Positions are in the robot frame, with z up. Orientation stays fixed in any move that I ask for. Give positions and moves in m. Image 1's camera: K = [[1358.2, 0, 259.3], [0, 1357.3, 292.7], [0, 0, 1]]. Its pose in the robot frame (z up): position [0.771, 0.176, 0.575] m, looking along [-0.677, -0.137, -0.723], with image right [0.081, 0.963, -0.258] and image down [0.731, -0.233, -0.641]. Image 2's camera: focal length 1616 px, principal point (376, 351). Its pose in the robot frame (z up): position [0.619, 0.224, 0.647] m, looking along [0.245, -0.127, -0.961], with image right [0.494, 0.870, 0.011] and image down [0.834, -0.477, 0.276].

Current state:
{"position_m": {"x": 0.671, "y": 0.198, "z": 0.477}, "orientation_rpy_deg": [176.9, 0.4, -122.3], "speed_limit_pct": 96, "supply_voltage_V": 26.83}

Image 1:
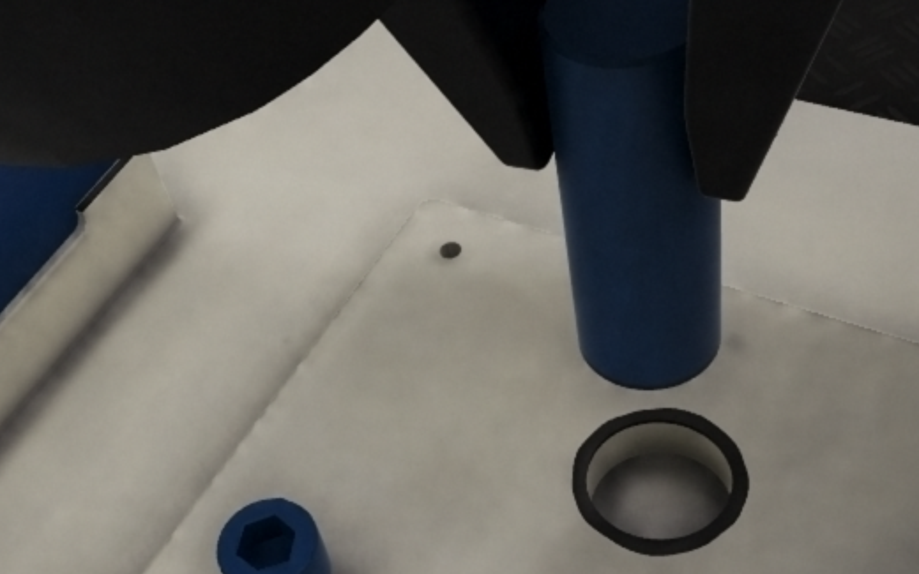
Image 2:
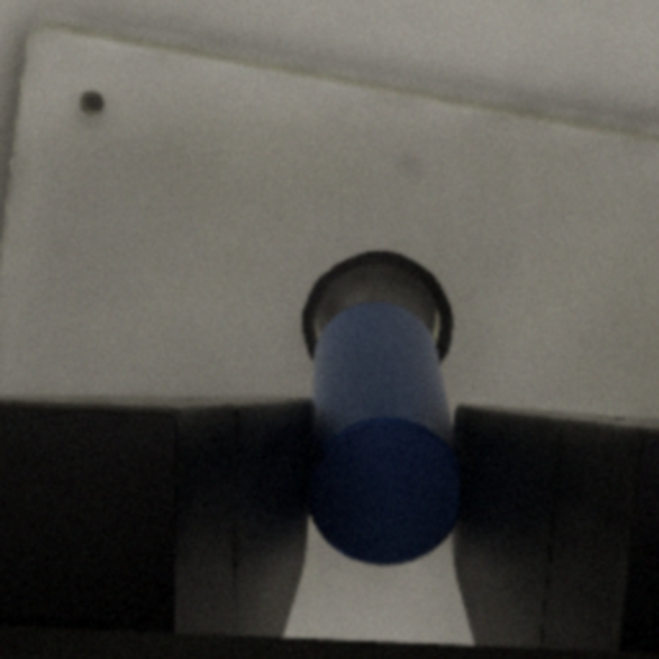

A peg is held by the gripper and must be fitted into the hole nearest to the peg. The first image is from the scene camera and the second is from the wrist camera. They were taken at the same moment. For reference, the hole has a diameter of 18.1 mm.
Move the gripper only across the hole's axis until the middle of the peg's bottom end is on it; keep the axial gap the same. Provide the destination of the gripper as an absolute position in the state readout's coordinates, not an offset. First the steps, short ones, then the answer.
Now at {"x": 0.671, "y": 0.198, "z": 0.477}
Move by {"x": 0.002, "y": -0.001, "z": 0.000}
x: 0.671 + 0.002 = 0.673
y: 0.198 - 0.001 = 0.197
z: 0.477 + 0.000 = 0.477
So: {"x": 0.673, "y": 0.197, "z": 0.477}
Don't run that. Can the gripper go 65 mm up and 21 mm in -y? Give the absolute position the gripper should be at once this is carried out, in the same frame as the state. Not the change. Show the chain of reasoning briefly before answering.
Now at {"x": 0.671, "y": 0.198, "z": 0.477}
Move by {"x": 0.000, "y": -0.021, "z": 0.065}
x: 0.671 + 0.000 = 0.671
y: 0.198 - 0.021 = 0.177
z: 0.477 + 0.065 = 0.542
So: {"x": 0.671, "y": 0.177, "z": 0.542}
